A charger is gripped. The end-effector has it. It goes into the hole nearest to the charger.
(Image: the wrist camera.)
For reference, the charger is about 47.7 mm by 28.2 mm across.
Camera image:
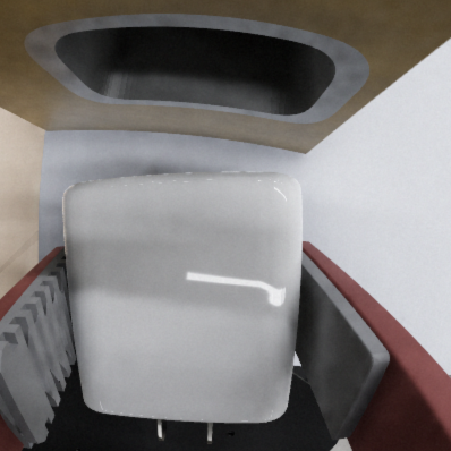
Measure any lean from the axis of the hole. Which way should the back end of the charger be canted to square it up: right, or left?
It should be canted left.
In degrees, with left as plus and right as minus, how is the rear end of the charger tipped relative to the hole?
-10°
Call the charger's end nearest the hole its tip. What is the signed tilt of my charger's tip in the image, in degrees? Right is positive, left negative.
-10°
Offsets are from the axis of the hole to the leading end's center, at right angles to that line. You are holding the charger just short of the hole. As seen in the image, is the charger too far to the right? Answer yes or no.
Yes
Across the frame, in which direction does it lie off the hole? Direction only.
right
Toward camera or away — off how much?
8.3 mm away from the camera.
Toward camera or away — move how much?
8.3 mm toward the camera.
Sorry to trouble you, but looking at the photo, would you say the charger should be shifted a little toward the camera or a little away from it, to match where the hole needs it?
toward
